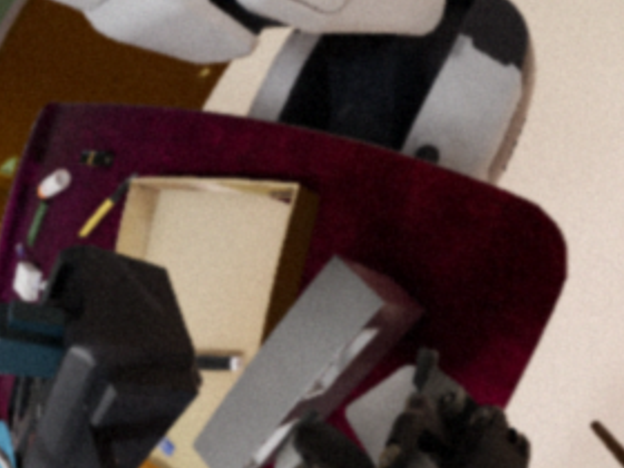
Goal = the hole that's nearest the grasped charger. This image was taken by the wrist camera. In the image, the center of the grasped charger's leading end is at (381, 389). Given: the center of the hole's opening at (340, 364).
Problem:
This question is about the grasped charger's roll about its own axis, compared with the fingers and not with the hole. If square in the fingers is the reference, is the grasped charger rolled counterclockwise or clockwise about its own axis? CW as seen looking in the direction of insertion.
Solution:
clockwise

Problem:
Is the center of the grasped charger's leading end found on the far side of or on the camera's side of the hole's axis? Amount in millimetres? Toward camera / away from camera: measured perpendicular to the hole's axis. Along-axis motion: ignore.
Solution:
Hard to tell from this view: somewhere between 21.0 mm to the camera's side and 1.0 mm to the far side. I'd look again from closer, or from another side.

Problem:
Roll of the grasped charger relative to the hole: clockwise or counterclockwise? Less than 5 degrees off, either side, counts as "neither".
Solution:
clockwise

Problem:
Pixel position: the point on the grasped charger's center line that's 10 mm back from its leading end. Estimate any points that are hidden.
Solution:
(391, 405)

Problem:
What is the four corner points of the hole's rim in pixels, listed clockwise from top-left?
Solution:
(359, 334), (374, 334), (325, 389), (306, 395)

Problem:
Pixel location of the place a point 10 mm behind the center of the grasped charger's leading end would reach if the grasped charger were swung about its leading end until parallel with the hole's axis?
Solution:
(394, 403)

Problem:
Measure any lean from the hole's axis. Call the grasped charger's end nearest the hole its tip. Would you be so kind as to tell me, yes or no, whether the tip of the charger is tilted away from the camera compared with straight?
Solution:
Yes

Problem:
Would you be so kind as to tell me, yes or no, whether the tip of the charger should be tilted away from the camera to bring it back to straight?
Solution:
No

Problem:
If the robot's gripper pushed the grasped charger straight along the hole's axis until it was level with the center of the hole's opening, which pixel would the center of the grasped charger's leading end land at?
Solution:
(347, 354)

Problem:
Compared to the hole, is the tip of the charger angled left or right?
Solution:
Right.

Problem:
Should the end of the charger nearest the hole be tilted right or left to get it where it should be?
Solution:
left

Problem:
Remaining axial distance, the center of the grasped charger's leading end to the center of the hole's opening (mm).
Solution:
26.3 mm
